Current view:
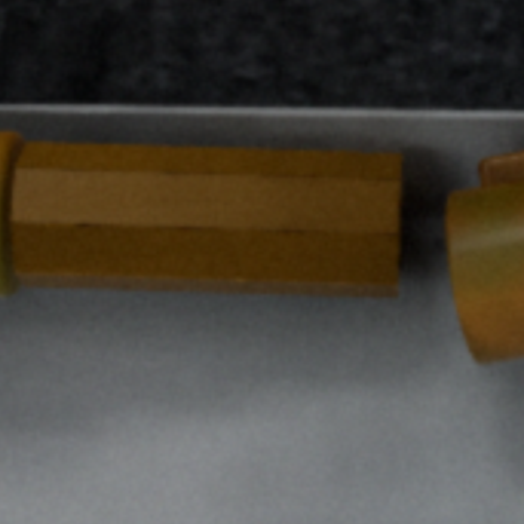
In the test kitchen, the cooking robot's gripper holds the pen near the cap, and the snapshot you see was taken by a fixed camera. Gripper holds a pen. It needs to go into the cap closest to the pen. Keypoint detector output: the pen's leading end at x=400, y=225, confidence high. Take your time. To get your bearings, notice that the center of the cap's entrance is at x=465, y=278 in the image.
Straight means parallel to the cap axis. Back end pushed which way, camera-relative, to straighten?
Away from the camera.
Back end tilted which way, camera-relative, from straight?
Toward the camera.
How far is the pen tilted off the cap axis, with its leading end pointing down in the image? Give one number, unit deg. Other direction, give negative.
+11
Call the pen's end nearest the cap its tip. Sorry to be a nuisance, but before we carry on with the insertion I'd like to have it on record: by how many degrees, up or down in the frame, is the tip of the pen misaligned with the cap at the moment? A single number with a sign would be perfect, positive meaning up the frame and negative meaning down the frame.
-11°
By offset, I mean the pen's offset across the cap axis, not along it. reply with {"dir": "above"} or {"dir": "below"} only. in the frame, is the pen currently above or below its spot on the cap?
{"dir": "above"}
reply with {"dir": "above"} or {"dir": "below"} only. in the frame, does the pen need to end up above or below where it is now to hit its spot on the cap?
{"dir": "below"}
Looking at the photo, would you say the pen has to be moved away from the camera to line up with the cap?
No
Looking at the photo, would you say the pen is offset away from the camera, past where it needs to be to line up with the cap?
Yes
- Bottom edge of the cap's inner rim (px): x=478, y=358
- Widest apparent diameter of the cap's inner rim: 158 px
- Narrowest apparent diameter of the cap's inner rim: 27 px
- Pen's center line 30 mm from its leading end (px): x=83, y=216
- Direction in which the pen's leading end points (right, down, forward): [1.00, 0.03, 0.00]
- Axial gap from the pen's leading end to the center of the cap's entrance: 6.0 mm
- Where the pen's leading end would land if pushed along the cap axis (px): x=462, y=215
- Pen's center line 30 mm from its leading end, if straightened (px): x=101, y=276
